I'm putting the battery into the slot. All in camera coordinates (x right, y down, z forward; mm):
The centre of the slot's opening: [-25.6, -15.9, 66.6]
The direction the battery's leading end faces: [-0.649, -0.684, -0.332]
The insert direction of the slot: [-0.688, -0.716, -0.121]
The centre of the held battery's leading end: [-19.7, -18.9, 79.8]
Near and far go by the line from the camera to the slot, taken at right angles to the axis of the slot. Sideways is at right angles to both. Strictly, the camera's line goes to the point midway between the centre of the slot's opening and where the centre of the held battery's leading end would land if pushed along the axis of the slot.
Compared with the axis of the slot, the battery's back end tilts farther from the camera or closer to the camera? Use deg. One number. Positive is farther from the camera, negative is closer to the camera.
+12

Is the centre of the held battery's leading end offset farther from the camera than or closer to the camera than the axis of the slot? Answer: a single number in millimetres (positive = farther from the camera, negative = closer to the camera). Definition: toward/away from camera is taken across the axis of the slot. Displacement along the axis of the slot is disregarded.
+12.5

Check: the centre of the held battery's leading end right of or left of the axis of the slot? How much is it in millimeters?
7.0 mm right

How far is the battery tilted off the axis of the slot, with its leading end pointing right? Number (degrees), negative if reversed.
0
